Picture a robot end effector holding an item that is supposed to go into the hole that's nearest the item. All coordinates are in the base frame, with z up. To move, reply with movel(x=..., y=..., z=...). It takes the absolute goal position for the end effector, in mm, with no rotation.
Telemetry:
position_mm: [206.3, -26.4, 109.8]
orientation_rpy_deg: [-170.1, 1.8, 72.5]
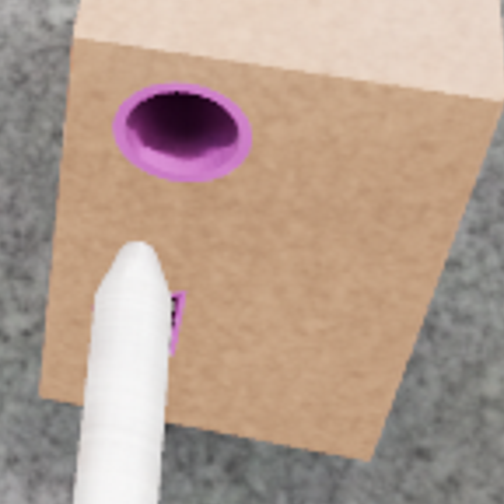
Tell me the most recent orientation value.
[-170.1, 1.8, 72.5]

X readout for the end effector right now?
206.3
